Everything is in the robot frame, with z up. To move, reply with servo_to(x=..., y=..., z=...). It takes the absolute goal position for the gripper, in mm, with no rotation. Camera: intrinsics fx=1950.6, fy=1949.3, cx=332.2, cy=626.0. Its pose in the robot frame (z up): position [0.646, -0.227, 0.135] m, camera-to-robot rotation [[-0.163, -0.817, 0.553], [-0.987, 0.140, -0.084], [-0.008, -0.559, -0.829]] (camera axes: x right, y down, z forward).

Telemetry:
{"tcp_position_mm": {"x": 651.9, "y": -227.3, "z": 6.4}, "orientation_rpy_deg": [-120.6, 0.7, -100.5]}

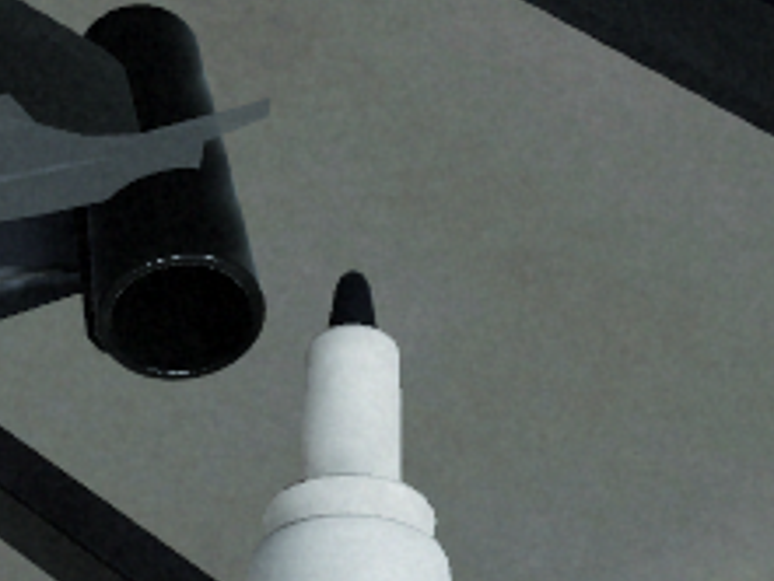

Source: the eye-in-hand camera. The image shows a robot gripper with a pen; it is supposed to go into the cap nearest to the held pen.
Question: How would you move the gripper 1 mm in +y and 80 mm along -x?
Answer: servo_to(x=571.9, y=-226.3, z=6.4)
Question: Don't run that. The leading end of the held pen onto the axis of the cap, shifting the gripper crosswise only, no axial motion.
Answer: servo_to(x=651.5, y=-213.4, z=-0.3)
